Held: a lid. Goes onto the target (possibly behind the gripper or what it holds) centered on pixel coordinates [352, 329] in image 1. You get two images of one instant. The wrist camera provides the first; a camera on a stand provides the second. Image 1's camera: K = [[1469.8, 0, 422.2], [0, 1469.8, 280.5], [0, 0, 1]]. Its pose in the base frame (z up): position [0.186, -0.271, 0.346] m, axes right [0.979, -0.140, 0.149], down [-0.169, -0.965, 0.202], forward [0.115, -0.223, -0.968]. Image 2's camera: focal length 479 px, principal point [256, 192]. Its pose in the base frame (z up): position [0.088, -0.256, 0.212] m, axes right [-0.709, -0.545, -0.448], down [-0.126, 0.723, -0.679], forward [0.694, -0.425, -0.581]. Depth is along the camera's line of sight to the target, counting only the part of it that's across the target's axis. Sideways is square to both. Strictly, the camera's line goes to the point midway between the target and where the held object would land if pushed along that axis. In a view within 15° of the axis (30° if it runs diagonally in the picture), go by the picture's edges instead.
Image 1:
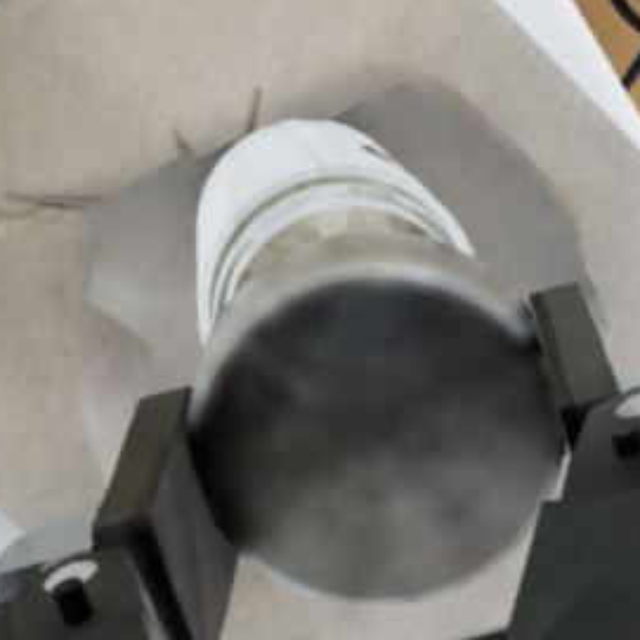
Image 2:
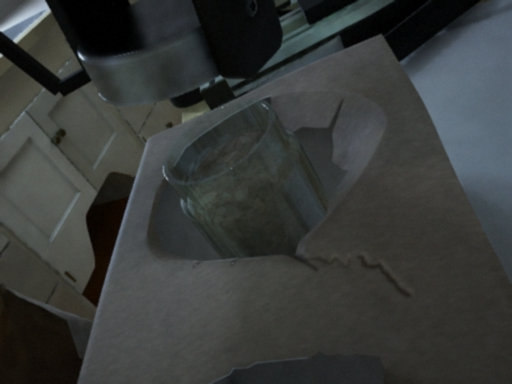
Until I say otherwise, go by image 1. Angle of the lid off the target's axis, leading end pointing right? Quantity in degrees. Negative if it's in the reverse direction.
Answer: 9

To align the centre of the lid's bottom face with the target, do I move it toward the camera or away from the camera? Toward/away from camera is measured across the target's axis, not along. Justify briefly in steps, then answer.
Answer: Image 1: leading end at [376, 400], target at [352, 329]
Image 2: leading end at [175, 61], target at [216, 138]
Let g be the gap along the axis, d the offset away from image 1's camera, and s the offset to the right in image 1
s ≈ -0.8 mm
In image 1 it looks 9.3 mm out along the axis: 0.26 g + 0.97 d + 0.01 s = 9.3
In image 2 it looks 23.7 mm out along the axis: 0.89 g + 0.33 d + 0.33 s = 23.7
Solving: g = 25.9 mm, d = 2.6 mm
So: toward

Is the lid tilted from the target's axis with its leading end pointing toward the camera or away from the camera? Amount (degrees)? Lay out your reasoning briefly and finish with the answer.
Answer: Leading end at [376, 400]
10 mm back along its center line: [376, 434]
If it were straight, that would be at [386, 423]
The difference has a component of 6.2 px away from the camera
At about 8.01 px/mm, that's 6.2 / 8.01 = 0.8 mm
Its rear end leans asin(0.8 / 10) = 5° that way, so its leading end points toward the camera
So: toward, 5 degrees
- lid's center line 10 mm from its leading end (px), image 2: [160, 26]
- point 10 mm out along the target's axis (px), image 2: [199, 113]
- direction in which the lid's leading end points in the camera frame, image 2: [0.29, 0.73, 0.62]
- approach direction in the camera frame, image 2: [0.45, 0.68, 0.58]
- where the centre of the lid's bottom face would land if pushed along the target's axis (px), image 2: [222, 132]
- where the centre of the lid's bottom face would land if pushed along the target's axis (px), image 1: [354, 348]

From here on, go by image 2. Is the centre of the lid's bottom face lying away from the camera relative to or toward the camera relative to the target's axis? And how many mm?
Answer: away, 1.4 mm

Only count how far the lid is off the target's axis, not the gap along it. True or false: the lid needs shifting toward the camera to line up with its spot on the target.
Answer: True
